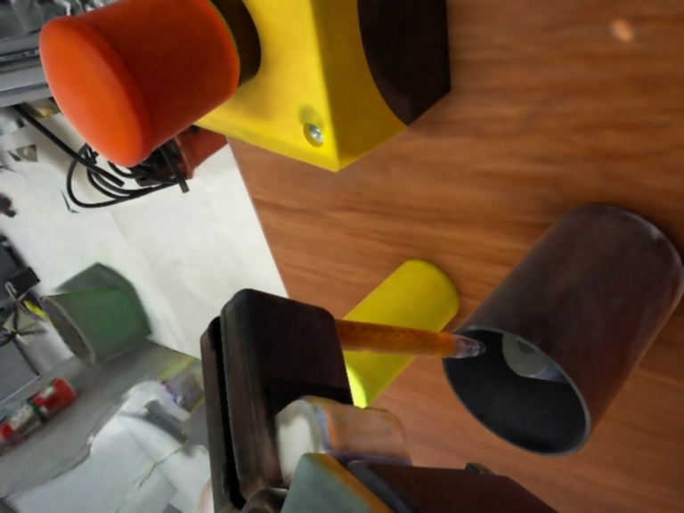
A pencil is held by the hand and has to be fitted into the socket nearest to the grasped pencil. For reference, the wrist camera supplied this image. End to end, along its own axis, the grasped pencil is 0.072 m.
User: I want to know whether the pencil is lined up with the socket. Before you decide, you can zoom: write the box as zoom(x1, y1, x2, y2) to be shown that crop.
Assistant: zoom(390, 260, 630, 500)
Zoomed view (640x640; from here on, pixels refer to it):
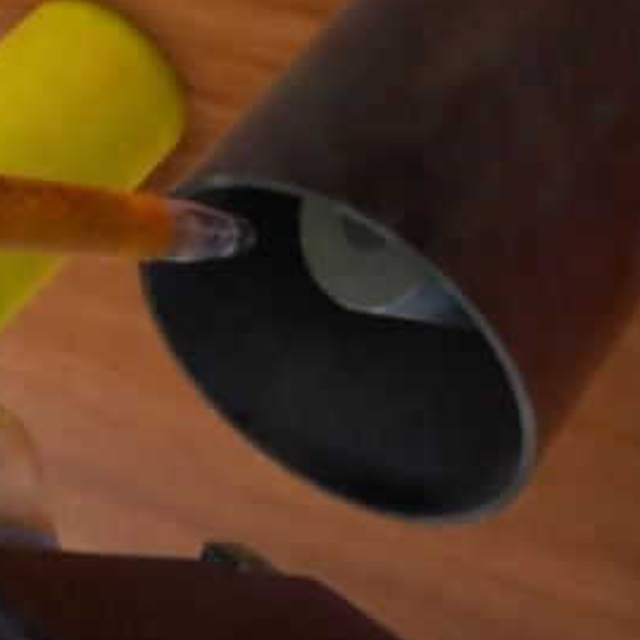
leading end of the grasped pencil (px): (241, 236)
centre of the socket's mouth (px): (368, 218)
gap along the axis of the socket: 22.2 mm
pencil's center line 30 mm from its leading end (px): (8, 214)
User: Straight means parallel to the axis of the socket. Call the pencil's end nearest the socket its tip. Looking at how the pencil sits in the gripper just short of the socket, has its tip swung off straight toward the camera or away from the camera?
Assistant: Its tip has swung 6° away from the camera.
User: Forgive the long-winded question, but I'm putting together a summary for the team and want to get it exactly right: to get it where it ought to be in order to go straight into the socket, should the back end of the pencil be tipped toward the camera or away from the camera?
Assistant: Away
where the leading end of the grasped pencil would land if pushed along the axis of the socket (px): (399, 265)
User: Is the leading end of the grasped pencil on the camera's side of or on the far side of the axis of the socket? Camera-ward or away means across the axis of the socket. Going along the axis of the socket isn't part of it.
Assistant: camera's side
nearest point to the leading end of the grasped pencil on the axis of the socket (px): (211, 187)
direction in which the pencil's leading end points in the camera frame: [0.77, 0.15, 0.62]
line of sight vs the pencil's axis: 39°
